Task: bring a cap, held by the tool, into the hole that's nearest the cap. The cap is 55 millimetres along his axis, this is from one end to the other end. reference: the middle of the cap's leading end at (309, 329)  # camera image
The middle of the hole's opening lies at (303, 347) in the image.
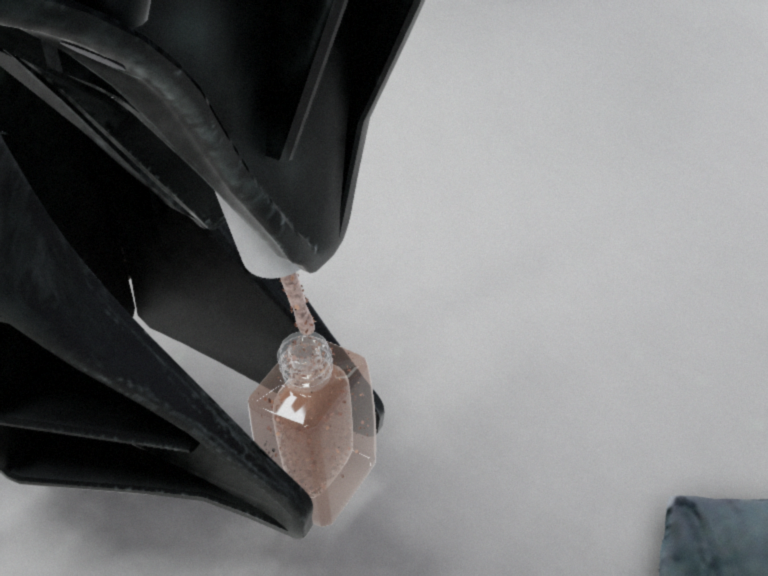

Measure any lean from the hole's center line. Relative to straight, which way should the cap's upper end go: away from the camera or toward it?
Its upper end should go away from the camera.

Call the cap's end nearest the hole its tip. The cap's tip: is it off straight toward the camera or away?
Away, by 3°.

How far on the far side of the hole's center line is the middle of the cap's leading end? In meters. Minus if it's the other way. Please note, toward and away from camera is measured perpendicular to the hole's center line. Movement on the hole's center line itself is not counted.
-0.0052

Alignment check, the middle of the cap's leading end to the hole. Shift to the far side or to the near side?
Far side
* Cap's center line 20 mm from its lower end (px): (286, 266)
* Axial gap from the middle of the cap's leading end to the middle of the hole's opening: 0.0107 m
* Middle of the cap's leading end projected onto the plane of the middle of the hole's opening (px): (313, 363)
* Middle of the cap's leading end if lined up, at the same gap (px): (298, 313)
